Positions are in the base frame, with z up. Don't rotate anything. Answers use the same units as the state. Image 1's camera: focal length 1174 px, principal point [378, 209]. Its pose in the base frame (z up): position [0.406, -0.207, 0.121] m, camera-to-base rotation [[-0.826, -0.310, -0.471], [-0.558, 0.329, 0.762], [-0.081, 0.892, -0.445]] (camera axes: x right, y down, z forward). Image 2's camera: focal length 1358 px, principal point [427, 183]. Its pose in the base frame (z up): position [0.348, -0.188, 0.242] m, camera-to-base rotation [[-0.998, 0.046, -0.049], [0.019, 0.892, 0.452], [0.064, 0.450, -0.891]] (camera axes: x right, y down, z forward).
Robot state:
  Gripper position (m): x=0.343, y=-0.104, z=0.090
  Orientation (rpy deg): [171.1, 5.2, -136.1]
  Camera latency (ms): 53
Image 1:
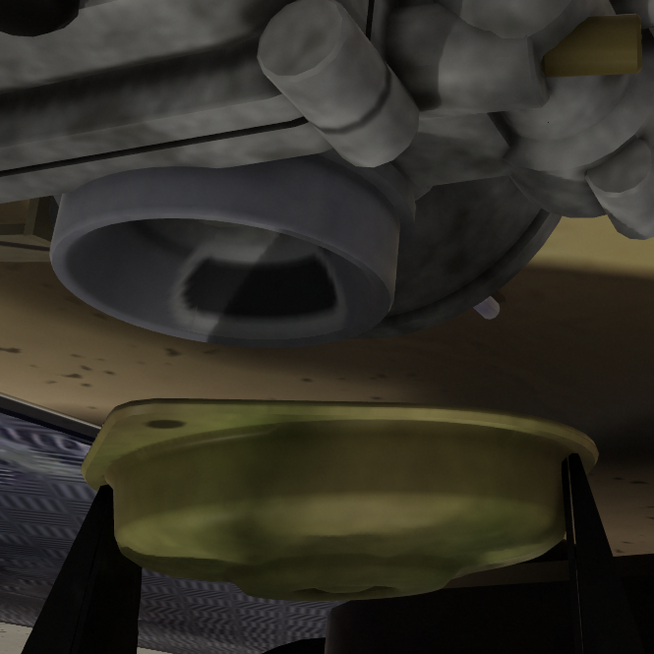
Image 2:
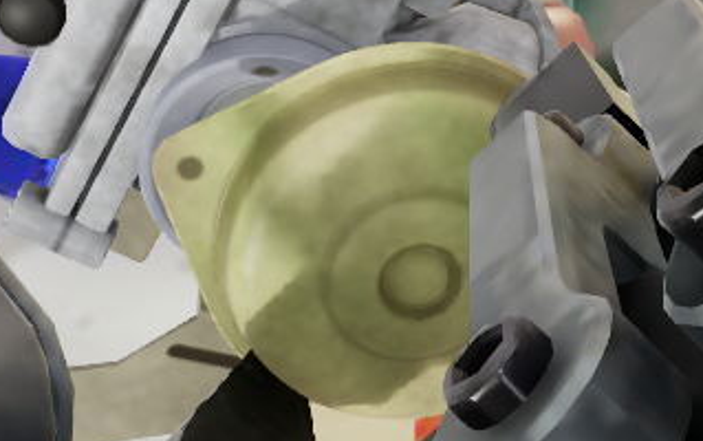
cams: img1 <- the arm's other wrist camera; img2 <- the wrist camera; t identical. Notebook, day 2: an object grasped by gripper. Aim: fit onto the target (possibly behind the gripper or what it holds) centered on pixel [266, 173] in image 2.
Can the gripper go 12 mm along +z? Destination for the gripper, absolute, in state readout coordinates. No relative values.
x=0.343, y=-0.104, z=0.102

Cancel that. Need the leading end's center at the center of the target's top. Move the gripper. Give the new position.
x=0.361, y=-0.107, z=0.076
